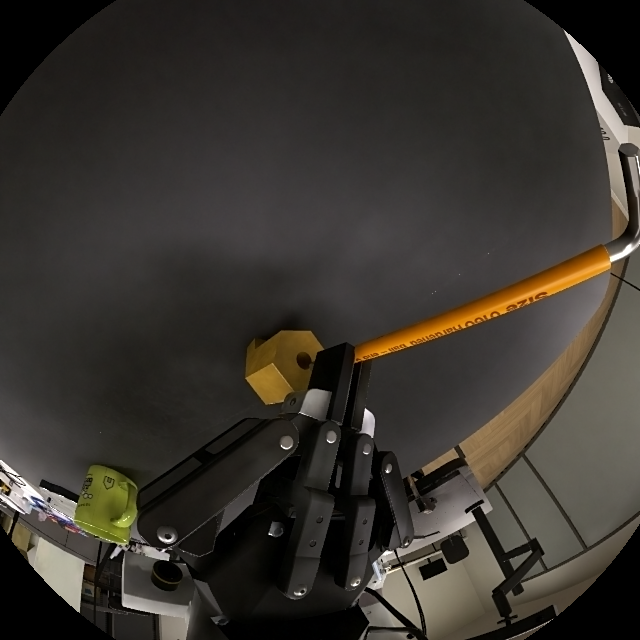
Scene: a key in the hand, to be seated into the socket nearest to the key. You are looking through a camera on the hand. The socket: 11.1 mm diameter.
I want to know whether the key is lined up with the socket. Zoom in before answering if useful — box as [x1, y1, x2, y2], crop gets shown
[250, 340, 350, 440]
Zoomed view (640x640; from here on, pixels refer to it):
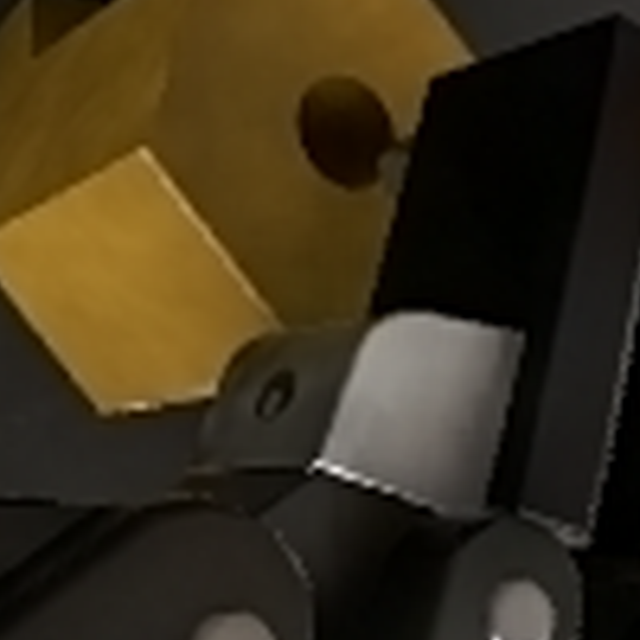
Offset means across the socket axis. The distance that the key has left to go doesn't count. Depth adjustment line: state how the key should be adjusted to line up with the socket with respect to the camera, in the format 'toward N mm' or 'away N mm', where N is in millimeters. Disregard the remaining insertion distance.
away 3.0 mm
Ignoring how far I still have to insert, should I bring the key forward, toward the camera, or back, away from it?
I should bring it back.
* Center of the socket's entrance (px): [347, 132]
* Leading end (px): [401, 176]
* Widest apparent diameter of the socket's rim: 121 px
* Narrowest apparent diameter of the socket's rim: 92 px
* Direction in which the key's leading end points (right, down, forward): [-0.62, 0.32, 0.72]
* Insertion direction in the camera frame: [-0.63, 0.40, 0.67]
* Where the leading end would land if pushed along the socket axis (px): [351, 198]
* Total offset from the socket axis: 6.4 mm
